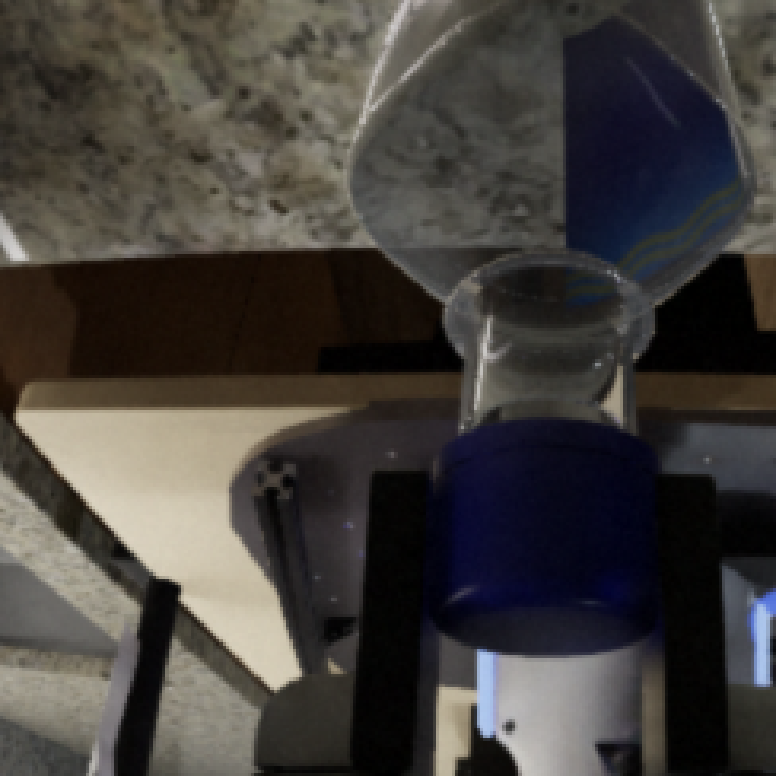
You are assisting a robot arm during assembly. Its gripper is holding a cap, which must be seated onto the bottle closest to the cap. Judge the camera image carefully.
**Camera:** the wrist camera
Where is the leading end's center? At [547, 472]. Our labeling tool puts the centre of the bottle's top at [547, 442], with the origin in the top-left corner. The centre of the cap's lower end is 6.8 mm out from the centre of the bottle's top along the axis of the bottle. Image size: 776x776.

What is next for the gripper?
Tilt the cap's back end 3° to the near side, pivoting on its leading end. Shift the cap 0.34 cm to the far side. Then guide it straight on.
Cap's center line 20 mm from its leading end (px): [546, 617]
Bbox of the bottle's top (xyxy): [459, 391, 638, 484]
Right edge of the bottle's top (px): [637, 443]
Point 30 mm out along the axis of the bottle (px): [544, 647]
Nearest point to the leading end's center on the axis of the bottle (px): [547, 485]
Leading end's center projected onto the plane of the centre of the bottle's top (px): [548, 429]
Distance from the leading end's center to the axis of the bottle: 0.34 cm
